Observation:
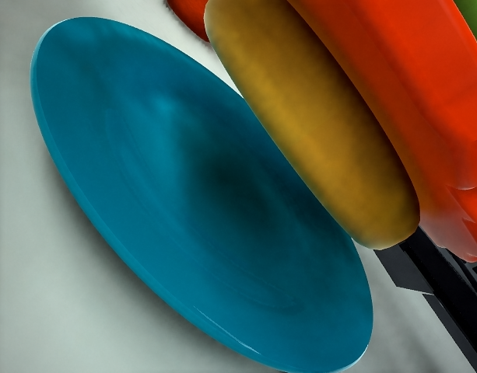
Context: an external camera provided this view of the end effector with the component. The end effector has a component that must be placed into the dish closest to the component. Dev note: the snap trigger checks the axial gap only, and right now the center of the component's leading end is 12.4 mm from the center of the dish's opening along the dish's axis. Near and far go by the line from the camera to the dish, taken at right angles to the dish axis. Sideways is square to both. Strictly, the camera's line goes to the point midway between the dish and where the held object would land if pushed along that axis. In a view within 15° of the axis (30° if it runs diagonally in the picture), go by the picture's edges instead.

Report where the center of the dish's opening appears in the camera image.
(254, 161)
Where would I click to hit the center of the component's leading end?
(287, 138)
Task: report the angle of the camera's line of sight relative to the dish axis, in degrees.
70 degrees
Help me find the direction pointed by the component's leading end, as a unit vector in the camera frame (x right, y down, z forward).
[-0.78, 0.54, 0.30]
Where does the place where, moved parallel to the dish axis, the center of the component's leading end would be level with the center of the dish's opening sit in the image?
(251, 170)
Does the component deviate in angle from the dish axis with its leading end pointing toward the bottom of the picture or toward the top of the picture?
up
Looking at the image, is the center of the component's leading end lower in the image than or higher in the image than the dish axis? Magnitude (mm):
lower, 1 mm
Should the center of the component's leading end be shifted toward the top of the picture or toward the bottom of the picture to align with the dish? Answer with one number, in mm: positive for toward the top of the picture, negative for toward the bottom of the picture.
1
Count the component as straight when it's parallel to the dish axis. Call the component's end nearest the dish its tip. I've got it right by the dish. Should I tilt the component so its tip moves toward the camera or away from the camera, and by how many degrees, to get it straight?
Tip away from the camera, 6°
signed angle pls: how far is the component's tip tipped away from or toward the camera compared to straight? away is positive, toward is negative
-6°
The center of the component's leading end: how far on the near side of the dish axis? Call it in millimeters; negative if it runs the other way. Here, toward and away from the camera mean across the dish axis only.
6
